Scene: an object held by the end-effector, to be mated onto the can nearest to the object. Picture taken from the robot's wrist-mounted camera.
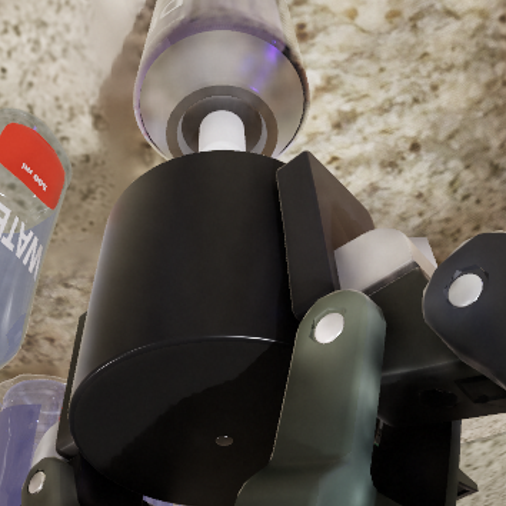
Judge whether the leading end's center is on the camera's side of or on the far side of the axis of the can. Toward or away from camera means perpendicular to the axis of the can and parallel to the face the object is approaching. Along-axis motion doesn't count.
far side
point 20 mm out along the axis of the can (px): (222, 212)
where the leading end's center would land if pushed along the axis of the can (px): (223, 172)
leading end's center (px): (224, 251)
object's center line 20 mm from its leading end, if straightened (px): (225, 320)
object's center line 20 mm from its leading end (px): (224, 320)
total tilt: 1°
